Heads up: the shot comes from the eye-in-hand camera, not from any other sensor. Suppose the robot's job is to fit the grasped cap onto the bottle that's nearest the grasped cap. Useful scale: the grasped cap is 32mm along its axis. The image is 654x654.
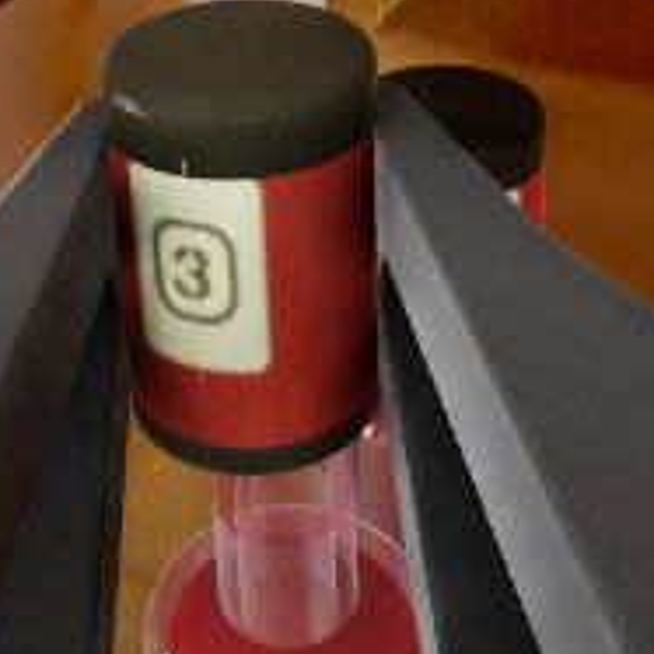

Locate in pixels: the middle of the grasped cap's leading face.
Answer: [256, 384]
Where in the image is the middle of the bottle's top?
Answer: [282, 490]
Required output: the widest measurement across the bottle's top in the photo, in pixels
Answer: 143 px
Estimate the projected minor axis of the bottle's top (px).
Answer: 104 px
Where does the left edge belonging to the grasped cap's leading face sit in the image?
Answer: [131, 391]
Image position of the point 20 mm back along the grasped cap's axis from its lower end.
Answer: [244, 179]
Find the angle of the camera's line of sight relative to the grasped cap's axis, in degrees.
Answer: 52 deg
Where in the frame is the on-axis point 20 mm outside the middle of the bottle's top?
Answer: [272, 303]
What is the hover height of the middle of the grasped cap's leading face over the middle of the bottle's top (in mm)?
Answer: 14 mm
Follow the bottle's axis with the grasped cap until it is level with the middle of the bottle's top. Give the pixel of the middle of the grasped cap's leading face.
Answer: [264, 513]
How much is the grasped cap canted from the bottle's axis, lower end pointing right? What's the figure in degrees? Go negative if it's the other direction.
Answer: 0
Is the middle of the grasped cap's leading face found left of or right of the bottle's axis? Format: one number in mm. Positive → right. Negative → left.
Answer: -2
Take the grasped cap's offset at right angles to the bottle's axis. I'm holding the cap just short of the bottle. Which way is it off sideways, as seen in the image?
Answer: Left.
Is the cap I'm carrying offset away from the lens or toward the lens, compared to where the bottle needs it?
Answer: It's offset toward the lens.
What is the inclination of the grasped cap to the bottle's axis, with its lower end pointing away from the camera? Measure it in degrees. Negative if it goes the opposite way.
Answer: 0
